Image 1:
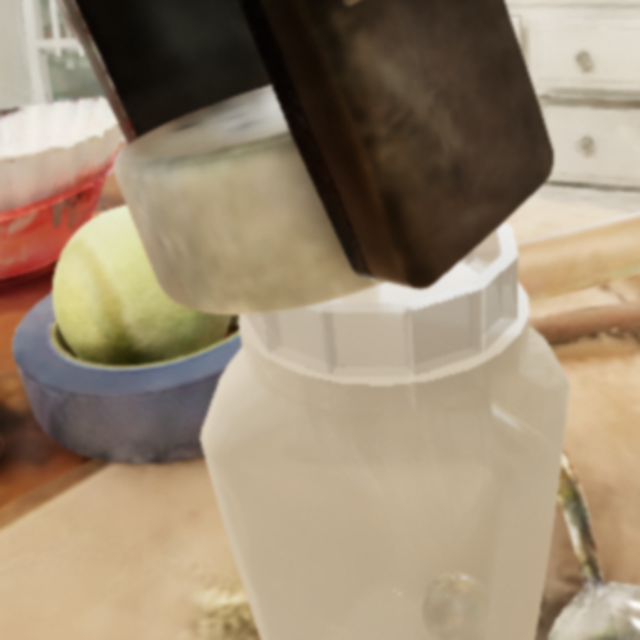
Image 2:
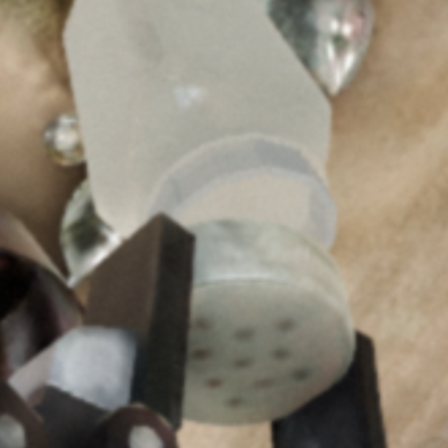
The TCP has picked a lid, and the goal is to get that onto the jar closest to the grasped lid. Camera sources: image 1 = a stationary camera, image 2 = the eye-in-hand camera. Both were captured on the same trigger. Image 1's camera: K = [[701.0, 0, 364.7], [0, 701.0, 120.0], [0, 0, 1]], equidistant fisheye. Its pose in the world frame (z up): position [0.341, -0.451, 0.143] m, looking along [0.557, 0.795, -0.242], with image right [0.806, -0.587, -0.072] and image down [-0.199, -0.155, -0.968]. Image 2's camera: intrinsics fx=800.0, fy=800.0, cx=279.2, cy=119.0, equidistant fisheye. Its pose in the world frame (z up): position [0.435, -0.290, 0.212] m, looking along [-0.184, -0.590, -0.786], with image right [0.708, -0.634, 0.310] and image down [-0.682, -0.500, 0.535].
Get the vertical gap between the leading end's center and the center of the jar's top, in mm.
5
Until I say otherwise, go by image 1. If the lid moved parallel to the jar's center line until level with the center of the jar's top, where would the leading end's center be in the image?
(332, 271)
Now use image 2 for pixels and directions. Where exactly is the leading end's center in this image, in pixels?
(233, 297)
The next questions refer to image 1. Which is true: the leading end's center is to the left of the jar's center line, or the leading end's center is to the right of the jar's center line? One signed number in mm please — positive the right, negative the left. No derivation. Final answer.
-6
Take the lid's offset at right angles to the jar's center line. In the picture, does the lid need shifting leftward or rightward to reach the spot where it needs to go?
It needs shifting rightward.
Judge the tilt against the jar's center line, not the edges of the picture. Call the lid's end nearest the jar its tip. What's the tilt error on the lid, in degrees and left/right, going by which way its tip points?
12° right
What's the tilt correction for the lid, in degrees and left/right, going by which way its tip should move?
12° left
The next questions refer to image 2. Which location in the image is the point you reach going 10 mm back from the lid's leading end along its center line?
(236, 337)
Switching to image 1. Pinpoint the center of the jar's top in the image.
(378, 244)
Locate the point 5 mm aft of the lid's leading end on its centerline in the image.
(315, 189)
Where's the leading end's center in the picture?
(328, 229)
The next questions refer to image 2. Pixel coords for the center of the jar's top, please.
(249, 243)
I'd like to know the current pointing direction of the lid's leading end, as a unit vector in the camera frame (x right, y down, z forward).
[-0.10, -0.55, 0.83]
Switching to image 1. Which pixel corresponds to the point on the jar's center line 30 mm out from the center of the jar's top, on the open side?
(361, 5)
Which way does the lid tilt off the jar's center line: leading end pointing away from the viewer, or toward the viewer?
toward
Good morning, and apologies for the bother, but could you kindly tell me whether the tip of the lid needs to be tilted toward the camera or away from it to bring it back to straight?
Away
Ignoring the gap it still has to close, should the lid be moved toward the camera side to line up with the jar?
No
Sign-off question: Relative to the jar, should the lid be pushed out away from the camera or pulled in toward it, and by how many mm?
Out away from the camera, 7 mm
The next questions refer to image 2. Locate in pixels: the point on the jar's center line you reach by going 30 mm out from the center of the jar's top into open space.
(302, 364)
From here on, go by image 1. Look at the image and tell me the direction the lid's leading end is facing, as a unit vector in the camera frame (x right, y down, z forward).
[0.28, 0.94, 0.20]
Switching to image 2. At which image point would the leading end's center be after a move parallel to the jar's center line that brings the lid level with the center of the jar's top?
(225, 277)
